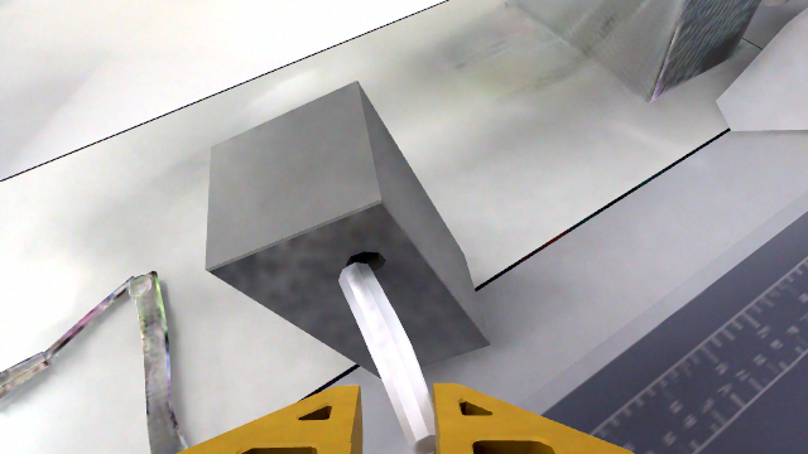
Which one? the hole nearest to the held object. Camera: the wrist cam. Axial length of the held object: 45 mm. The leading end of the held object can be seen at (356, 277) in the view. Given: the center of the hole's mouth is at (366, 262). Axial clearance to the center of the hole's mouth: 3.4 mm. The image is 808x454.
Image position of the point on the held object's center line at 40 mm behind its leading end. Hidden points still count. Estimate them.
(422, 415)
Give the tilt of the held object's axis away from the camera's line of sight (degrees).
41.1°
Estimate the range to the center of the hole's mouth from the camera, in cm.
12.2 cm
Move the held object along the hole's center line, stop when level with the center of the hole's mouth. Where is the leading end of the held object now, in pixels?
(354, 264)
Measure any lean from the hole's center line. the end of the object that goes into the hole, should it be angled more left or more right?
right
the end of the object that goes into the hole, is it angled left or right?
left
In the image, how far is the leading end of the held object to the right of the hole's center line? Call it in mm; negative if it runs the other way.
-3
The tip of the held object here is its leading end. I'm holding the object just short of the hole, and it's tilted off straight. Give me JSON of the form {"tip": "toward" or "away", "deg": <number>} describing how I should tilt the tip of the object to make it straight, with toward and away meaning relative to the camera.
{"tip": "toward", "deg": 19.8}
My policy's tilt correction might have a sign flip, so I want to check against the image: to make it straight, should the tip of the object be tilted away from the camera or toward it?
The tip should be tilted toward the camera.
